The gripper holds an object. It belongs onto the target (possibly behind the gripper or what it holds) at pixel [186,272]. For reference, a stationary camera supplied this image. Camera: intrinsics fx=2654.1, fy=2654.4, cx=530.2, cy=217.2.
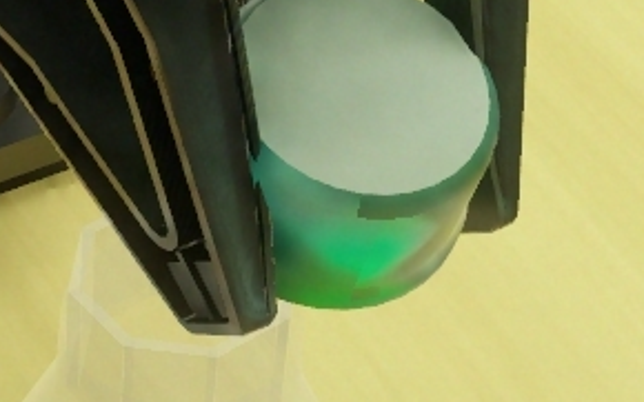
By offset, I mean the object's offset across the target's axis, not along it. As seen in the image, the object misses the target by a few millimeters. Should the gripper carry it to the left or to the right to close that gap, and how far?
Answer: To the left, 13 mm
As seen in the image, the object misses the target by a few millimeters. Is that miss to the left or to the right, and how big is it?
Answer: To the right, 13 mm
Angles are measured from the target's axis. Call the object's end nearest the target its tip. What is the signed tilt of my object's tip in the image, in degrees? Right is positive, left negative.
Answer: -9°
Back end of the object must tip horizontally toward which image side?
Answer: Left
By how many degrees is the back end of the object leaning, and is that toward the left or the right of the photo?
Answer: 9°, toward the right.
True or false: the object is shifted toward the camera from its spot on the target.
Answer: False
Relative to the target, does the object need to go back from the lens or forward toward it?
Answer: Forward toward the lens, 10 mm.
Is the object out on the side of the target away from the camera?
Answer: Yes
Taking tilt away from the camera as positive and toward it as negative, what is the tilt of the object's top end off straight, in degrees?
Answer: -12°
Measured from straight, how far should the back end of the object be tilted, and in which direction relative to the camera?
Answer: 12°, away from the camera
